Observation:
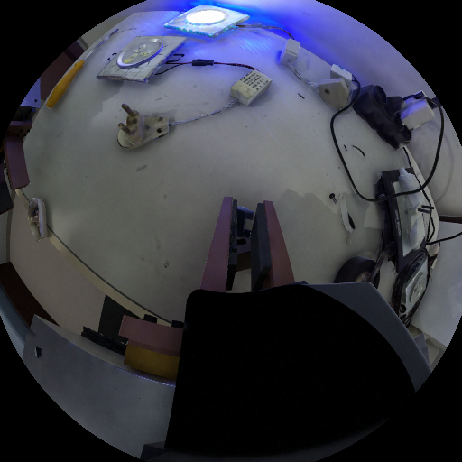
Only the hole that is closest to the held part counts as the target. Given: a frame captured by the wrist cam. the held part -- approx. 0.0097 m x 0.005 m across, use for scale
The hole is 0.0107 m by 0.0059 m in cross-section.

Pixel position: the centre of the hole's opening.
[238, 242]
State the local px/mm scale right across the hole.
1.6
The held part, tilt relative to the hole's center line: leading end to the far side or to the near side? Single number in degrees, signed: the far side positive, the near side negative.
4
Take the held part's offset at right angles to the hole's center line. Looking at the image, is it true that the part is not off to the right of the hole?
No
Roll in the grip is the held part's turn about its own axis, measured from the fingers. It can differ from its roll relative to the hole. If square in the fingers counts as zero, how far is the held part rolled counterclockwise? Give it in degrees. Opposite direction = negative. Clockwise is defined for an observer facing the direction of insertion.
-19
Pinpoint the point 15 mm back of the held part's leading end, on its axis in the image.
[244, 214]
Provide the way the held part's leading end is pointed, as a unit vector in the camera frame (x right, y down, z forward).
[-0.07, 0.78, 0.62]
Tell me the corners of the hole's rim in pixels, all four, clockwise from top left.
[229, 241], [244, 238], [247, 243], [230, 247]
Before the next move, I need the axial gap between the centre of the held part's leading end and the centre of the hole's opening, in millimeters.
9 mm
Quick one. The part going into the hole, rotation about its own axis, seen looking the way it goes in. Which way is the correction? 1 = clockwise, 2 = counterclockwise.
2
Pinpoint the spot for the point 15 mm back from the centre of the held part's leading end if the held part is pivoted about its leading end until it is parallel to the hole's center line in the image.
[238, 213]
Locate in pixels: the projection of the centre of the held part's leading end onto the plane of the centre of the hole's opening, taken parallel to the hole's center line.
[243, 248]
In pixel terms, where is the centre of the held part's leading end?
[241, 236]
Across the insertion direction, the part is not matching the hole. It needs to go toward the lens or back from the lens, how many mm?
Back from the lens, 6 mm.
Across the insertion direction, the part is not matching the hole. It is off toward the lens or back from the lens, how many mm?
Toward the lens, 6 mm.
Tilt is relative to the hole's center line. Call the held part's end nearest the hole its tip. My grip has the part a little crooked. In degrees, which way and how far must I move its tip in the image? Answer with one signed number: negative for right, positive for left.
-12°
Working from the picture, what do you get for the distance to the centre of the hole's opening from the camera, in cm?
10.9 cm
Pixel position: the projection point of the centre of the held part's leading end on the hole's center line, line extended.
[236, 230]
